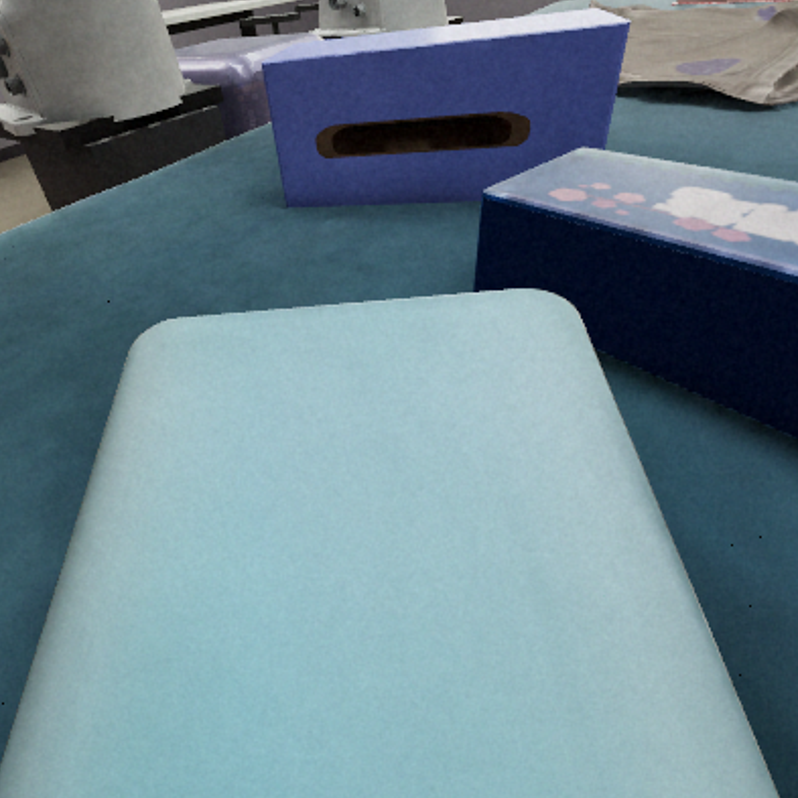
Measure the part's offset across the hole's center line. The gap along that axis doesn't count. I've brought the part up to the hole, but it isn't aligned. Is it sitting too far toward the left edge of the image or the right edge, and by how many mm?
The left edge, 5.0 mm
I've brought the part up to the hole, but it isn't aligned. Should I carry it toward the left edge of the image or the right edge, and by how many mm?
The right edge, 5.0 mm
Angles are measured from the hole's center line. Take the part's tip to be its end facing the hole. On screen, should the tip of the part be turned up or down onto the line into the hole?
down
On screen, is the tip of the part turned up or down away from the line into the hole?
up
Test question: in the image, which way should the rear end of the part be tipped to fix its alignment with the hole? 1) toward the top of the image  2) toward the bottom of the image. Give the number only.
1
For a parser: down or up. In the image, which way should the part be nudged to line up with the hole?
down
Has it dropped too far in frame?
No
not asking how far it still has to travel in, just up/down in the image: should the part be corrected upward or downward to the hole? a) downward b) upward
a
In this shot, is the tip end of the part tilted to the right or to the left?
It's tilted to the left.
